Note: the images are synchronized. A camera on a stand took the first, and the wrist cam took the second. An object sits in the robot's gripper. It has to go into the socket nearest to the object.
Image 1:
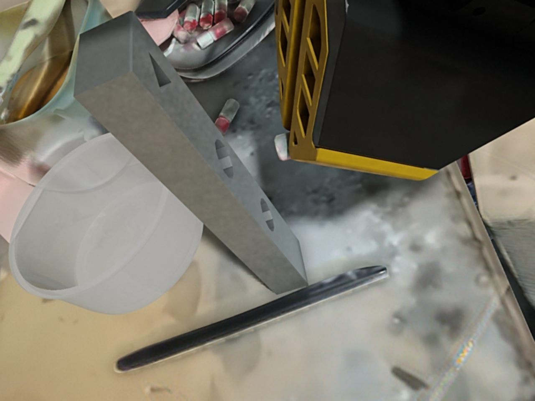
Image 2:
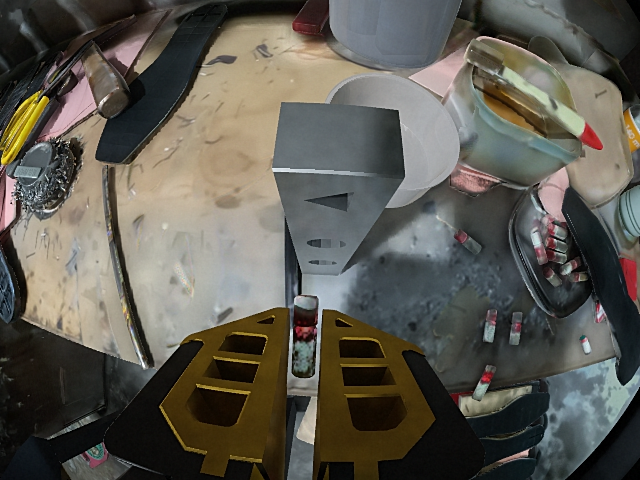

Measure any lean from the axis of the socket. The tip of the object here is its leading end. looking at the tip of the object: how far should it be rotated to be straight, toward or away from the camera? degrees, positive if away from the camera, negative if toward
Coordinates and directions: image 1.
+6°

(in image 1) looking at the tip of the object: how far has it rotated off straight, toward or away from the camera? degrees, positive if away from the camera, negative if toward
-6°

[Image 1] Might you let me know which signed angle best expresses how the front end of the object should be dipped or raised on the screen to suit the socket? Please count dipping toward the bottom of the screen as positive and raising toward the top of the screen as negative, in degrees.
+5°

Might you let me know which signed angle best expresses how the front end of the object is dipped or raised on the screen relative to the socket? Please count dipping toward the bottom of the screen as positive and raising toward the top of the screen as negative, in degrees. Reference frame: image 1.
-5°

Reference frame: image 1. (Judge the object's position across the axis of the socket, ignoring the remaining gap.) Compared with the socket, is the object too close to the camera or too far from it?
Too close

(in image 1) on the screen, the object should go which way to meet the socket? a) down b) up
b

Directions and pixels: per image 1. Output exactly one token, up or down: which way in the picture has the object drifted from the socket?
down

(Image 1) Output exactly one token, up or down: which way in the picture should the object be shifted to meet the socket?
up
